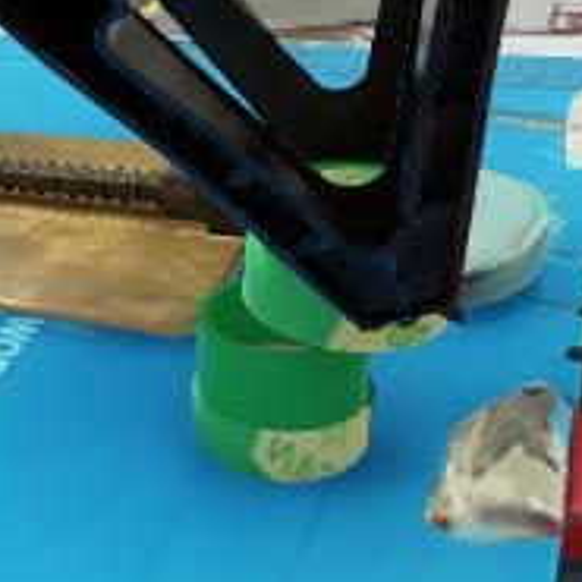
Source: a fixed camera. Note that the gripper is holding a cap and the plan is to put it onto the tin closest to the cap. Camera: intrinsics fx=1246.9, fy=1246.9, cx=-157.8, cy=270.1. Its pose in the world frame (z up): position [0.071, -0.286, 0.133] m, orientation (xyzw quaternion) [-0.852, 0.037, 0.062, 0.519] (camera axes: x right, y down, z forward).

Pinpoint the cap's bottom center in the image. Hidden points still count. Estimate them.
(344, 298)

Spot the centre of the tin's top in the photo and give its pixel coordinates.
(283, 312)

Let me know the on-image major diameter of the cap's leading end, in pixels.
208

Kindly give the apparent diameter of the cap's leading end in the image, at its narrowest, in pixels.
99

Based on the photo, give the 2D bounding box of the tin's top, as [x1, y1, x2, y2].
[196, 272, 373, 356]

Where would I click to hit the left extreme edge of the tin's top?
(196, 308)

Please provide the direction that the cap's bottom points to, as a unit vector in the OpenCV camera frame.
[0.09, 0.86, 0.50]

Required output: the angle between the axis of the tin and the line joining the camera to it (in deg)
60

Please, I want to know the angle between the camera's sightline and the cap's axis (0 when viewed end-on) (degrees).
59

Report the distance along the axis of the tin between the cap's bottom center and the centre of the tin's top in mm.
3.2 mm

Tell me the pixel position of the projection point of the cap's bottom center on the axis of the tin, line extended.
(283, 294)

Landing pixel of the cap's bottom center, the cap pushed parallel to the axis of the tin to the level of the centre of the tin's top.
(343, 316)

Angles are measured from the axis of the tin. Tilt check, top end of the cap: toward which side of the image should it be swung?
Left

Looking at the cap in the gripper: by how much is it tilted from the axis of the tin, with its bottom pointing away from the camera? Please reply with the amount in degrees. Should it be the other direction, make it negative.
1

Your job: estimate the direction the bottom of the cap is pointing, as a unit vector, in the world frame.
[-0.06, 0.05, -1.00]

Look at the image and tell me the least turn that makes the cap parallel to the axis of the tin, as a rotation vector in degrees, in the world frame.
[-3, -3, 0]

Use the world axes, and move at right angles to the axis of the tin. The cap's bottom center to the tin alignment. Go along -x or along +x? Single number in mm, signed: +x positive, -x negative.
-8.2
